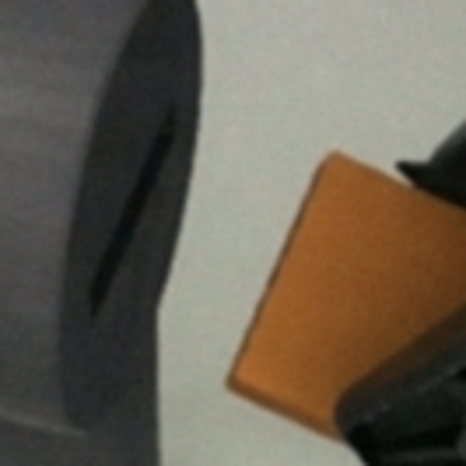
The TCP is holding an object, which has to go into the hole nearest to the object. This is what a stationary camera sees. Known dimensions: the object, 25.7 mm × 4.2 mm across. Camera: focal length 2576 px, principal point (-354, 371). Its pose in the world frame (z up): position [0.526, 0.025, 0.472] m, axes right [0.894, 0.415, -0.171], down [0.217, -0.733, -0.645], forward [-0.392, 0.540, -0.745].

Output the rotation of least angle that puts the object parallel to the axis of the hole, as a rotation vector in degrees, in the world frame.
[0, -22, -1]
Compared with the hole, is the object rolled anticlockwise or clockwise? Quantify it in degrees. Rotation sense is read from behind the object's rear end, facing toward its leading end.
17.3° anticlockwise
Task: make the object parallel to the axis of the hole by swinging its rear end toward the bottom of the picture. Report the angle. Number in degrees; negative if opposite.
-13.6
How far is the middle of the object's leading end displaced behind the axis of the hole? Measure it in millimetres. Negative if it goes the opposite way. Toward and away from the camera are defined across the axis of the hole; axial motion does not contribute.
-2.2
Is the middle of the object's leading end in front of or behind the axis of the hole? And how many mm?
2.2 mm in front
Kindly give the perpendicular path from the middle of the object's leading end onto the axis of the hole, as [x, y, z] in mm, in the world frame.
[0.0, 3.7, 0.3]
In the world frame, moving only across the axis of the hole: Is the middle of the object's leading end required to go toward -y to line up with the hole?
no
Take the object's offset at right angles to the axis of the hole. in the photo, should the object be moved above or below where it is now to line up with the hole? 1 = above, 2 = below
1
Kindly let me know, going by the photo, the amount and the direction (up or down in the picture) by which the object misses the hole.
Down, 2.9 mm
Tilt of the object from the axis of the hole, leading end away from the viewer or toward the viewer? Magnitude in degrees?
17.7° toward
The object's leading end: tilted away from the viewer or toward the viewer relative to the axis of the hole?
toward
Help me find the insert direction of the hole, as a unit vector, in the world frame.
[-1.00, 0.00, 0.00]
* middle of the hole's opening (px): (134, 208)
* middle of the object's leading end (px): (276, 267)
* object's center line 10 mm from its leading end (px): (372, 312)
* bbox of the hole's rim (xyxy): [88, 93, 176, 328]
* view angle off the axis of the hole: 76.6°
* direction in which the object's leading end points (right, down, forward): [-0.90, -0.43, 0.07]
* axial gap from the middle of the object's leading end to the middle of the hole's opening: 15.3 mm
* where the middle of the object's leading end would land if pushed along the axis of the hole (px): (122, 236)
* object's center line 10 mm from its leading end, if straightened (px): (381, 289)
